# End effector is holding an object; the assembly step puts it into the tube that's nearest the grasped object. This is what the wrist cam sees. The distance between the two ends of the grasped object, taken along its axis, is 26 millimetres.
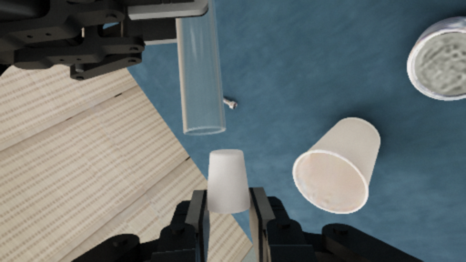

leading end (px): (226, 151)
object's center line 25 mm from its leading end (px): (228, 204)
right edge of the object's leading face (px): (243, 150)
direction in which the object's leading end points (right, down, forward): [-0.03, -1.00, -0.08]
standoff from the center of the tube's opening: 0.0114 m
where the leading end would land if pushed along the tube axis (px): (224, 127)
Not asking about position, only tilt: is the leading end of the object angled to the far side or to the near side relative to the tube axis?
near side
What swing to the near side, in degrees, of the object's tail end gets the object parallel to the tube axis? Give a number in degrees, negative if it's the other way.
+13
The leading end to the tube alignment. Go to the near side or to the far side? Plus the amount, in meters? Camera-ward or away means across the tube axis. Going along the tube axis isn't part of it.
Hard to tell from this view: somewhere between 0.0020 m to the far side and 0.0160 m to the far side. A closer look or another angle would help.
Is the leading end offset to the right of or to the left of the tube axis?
right
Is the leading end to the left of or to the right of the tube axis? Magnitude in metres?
right, 0.0094 m
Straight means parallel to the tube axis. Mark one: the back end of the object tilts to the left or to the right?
left
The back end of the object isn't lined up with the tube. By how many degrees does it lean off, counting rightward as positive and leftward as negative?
-3°
